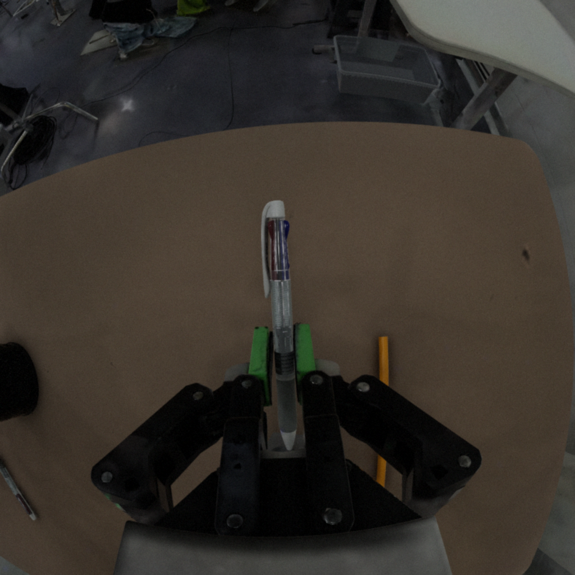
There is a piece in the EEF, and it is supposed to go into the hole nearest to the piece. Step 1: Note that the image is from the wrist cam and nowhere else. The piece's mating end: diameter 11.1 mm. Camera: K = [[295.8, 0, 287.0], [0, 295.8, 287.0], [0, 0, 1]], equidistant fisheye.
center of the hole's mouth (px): (282, 453)
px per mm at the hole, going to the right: 1.7
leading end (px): (289, 448)
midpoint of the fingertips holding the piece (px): (283, 342)
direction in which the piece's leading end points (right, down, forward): [0.05, 0.99, 0.12]
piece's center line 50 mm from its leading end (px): (285, 377)

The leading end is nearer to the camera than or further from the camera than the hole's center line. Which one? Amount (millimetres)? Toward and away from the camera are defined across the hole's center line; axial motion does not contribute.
further, 4.2 mm
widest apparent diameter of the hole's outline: 27 px
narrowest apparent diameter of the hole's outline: 15 px
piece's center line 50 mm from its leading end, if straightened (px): (284, 376)

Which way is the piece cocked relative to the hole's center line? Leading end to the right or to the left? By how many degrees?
0°
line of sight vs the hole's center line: 52°

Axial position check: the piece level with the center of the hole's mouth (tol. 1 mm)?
yes
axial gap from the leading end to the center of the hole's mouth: 0.4 mm

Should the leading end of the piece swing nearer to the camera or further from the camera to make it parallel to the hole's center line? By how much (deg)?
nearer, 1°
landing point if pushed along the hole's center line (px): (289, 449)
